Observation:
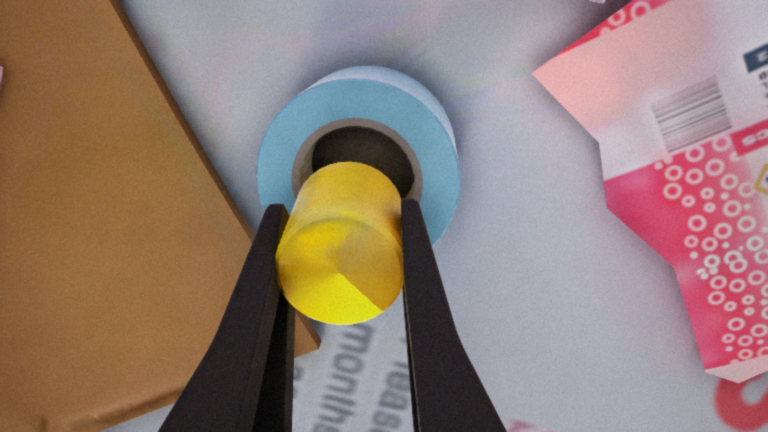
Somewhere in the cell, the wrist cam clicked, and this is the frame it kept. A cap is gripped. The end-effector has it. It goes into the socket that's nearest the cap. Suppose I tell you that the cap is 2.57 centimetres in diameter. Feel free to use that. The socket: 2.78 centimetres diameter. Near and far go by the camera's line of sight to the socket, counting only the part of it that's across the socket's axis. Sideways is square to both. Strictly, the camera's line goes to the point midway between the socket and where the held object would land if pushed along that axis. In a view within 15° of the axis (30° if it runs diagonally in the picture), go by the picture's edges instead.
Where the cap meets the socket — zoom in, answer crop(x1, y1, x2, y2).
crop(200, 50, 440, 290)
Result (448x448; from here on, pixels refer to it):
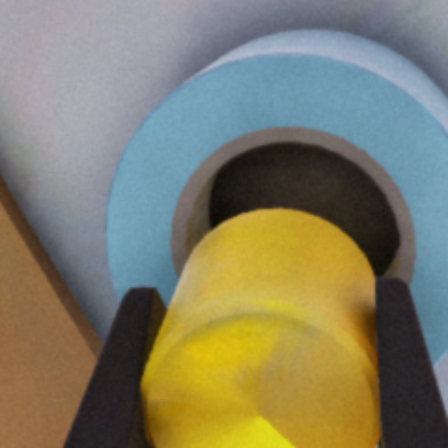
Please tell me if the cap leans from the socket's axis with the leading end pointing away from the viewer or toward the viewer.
Toward
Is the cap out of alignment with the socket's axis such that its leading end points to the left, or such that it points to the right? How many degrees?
5° left
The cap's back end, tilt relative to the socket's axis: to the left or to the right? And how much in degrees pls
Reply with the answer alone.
5° right
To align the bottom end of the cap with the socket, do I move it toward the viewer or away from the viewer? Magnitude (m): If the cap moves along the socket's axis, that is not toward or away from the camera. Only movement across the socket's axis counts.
0.007 m toward
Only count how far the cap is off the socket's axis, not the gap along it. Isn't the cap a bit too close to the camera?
No
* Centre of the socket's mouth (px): [292, 249]
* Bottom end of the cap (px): [278, 303]
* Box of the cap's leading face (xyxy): [179, 209, 378, 390]
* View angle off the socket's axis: 18°
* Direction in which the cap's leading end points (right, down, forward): [0.01, -0.41, 0.91]
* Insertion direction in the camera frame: [0.08, -0.34, 0.94]
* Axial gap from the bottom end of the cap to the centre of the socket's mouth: 0.003 m
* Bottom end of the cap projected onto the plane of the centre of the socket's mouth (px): [281, 296]
